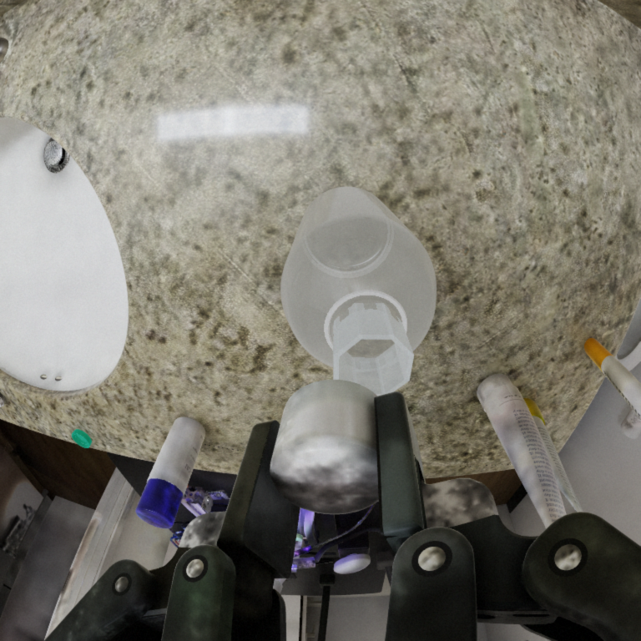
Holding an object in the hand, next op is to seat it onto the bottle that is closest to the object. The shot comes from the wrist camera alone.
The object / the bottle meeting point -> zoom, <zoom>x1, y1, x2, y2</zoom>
<zoom>180, 270, 430, 520</zoom>
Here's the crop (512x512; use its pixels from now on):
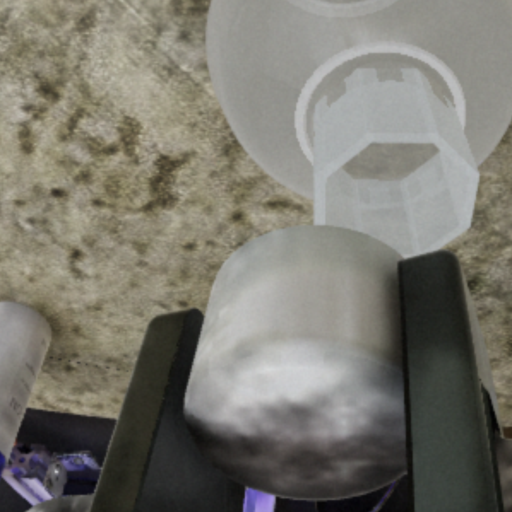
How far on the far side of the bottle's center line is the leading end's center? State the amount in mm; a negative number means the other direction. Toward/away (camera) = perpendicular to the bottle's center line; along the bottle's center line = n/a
10
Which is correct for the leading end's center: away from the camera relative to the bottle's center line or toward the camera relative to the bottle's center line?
away
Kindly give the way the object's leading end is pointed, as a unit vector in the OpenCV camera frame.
[0.07, -0.43, 0.90]
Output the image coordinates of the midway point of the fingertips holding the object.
[320, 336]
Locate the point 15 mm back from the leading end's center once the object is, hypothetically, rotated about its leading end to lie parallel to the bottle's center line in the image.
[319, 401]
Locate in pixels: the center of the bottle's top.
[396, 203]
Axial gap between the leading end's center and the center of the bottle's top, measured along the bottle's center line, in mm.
9 mm
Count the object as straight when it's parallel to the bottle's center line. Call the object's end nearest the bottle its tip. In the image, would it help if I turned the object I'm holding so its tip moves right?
No
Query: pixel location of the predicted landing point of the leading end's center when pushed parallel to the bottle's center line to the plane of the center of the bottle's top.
[316, 267]
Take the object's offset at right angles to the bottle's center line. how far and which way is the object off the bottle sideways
12 mm left
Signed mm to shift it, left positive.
-12 mm
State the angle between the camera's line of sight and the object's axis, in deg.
43
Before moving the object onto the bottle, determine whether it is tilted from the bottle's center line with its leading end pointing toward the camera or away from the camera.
away
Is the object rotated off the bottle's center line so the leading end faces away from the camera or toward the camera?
away
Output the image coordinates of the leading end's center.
[317, 311]
